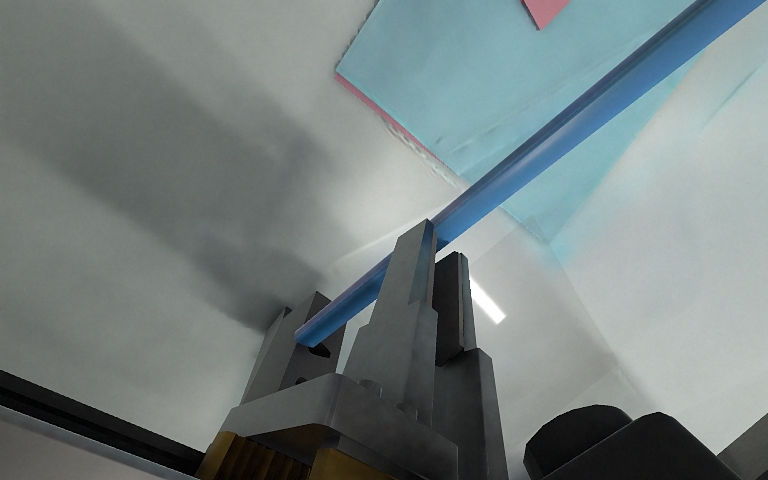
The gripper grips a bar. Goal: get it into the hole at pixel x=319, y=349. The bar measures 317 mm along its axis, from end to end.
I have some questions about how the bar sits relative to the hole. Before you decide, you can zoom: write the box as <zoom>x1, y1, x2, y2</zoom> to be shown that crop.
<zoom>250, 290, 360, 400</zoom>
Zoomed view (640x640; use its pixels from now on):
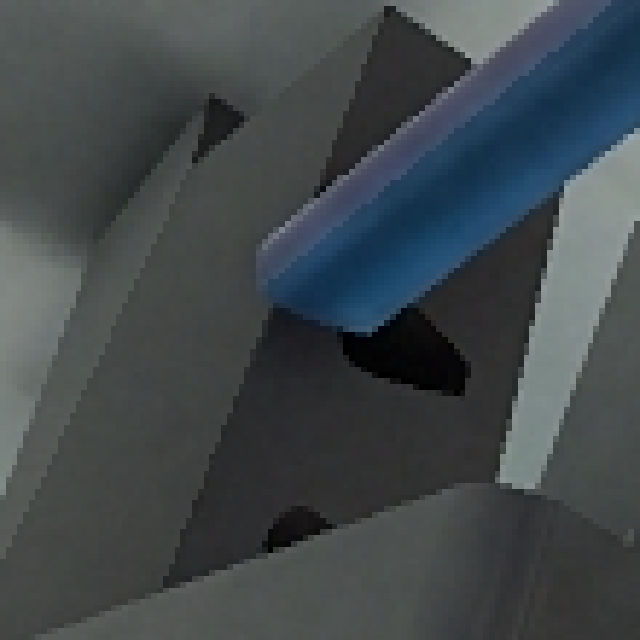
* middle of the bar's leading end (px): (315, 289)
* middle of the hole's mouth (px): (406, 344)
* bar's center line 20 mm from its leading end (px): (454, 178)
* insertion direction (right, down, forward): [-0.70, 0.57, 0.44]
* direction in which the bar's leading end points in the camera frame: [-0.71, 0.61, 0.35]
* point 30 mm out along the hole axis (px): (609, 208)
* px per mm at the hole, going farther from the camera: 8.3
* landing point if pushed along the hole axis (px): (301, 299)
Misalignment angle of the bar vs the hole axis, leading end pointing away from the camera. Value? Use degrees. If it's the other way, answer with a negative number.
-5
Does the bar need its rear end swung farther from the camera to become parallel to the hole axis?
no
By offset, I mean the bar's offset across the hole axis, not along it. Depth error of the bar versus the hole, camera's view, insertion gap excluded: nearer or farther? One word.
nearer
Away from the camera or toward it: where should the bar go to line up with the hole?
Away from it
